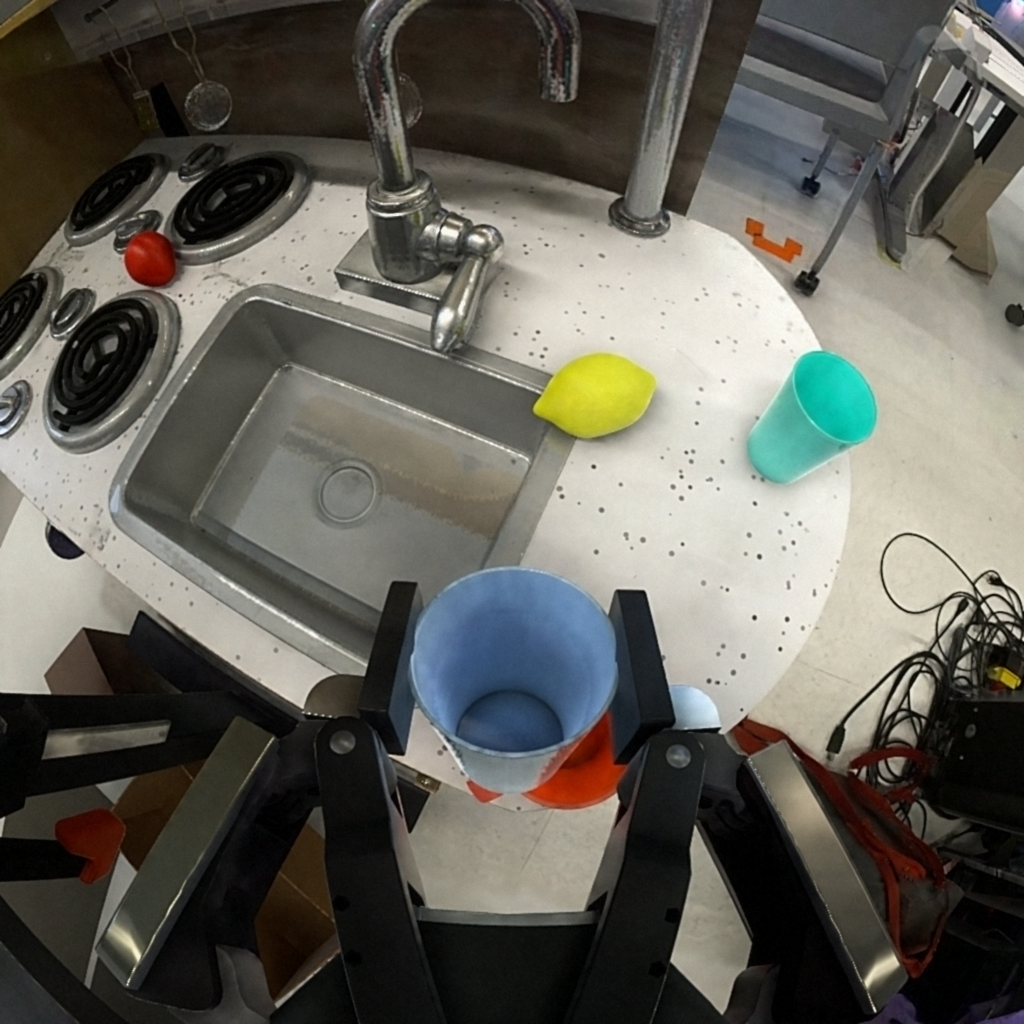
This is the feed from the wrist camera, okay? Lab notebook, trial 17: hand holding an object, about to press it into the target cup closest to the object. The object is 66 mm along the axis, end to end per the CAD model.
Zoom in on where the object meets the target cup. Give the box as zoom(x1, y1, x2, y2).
zoom(280, 520, 760, 1000)
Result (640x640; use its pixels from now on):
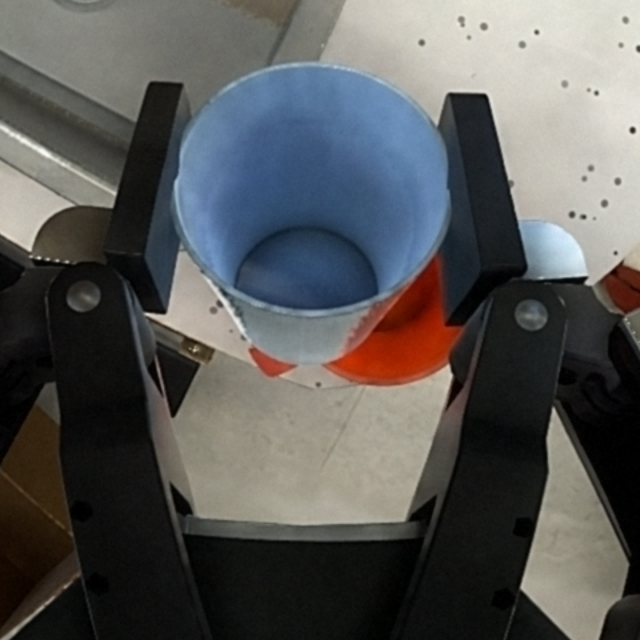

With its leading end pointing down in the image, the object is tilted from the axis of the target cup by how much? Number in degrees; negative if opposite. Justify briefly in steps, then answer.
Leading end at (305, 293)
50 mm back along its center line: (310, 213)
If it were straight, that would be at (302, 333)
The difference has a component of 117.1 px up in the image
At about 5.3 px/mm, that's 117.1 / 5.3 = 22.1 mm
Its tail end leans asin(22.1 / 50) = 26° that way, so its leading end points down in the image
Answer: 26

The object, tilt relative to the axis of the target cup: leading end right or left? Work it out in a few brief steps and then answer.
Leading end at (305, 293)
50 mm back along its center line: (310, 213)
If it were straight, that would be at (302, 333)
The difference has a component of 7.4 px right
At about 5.49 px/mm, that's 7.4 / 5.49 = 1.3 mm
Its tail end leans asin(1.3 / 50) = 1° that way, so its leading end points left
Answer: left
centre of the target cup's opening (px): (388, 290)
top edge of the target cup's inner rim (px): (387, 197)
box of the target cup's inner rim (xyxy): [293, 198, 481, 379]
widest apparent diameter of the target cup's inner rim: 189 px
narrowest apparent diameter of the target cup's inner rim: 179 px
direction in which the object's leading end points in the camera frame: [-0.02, 0.68, 0.73]

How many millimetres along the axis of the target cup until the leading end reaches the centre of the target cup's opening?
Hard to tell from nearly end-on: roughly 10 to 31 mm. A side view would help.
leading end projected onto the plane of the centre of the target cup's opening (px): (306, 282)
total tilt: 26°
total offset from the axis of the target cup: 23.3 mm
